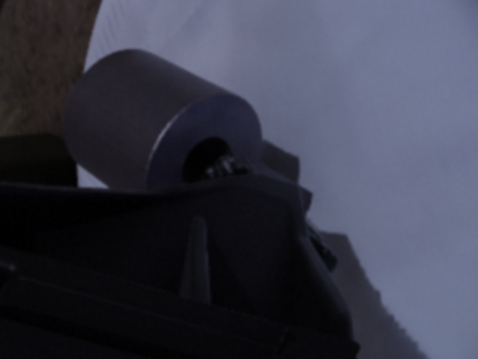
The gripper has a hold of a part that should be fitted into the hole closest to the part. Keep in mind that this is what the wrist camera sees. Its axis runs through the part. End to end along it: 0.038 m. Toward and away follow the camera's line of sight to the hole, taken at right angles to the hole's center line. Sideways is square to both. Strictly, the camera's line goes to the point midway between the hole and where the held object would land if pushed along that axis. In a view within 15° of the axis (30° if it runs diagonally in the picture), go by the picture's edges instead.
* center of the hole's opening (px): [207, 165]
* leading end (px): [222, 175]
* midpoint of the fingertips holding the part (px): [263, 208]
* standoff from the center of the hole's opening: 6.1 mm
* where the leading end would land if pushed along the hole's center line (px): [207, 166]

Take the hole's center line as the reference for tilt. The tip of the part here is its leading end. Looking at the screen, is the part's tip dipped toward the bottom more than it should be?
No

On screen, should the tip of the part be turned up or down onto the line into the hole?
down
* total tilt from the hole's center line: 14 degrees
